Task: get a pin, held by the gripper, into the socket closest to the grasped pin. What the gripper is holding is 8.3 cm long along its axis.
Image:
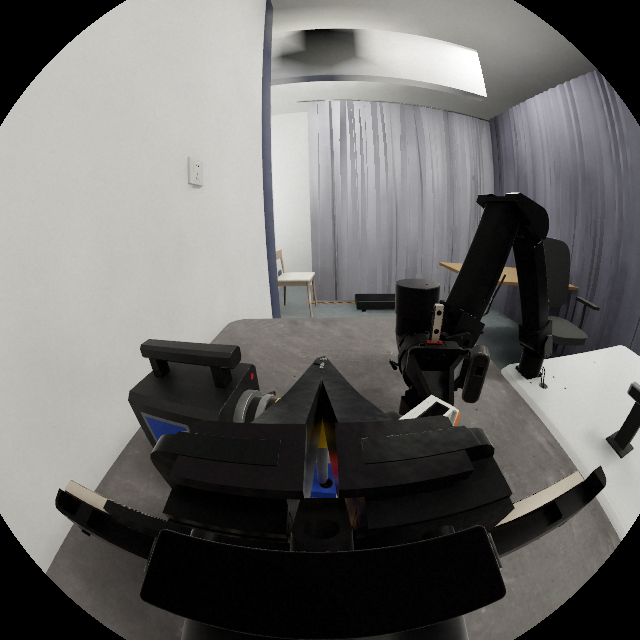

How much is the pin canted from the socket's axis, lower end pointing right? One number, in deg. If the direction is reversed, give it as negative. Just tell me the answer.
-0.8
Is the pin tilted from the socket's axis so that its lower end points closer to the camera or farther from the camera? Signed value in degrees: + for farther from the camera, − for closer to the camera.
3.8
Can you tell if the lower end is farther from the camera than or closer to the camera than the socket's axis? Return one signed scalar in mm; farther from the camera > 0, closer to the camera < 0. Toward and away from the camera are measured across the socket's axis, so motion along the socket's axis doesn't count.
0.8
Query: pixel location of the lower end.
(322, 481)
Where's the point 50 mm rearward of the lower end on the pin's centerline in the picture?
(321, 439)
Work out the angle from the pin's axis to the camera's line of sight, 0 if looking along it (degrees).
28.7 degrees
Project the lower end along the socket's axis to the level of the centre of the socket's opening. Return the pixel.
(322, 482)
